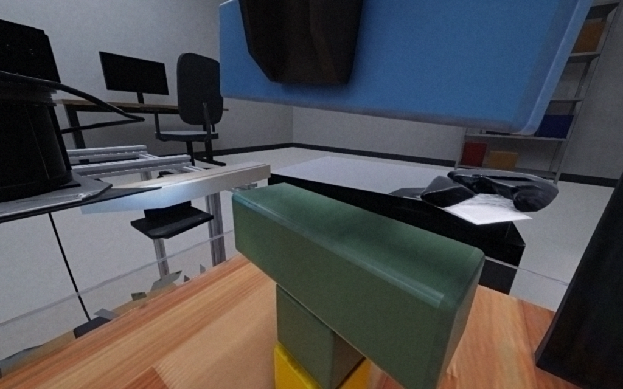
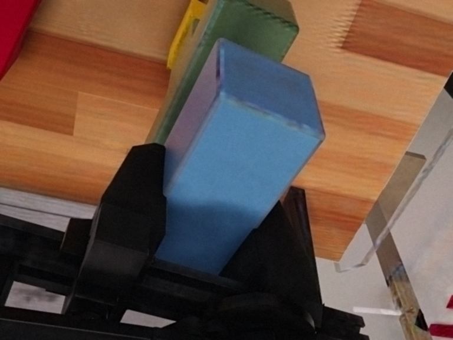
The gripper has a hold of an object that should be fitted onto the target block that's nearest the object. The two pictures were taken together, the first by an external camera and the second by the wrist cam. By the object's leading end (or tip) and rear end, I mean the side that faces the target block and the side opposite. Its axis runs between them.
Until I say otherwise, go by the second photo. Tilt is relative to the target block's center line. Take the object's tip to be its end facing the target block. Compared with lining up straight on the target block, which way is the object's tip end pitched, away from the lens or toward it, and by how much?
Toward the lens, 5°

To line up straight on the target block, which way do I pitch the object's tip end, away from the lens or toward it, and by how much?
Away from the lens, 5°

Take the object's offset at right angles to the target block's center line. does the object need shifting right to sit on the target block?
yes

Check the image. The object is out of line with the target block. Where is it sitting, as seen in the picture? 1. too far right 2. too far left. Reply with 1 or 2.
2

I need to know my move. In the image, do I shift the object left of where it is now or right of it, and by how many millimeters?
Right of it, 2.0 mm
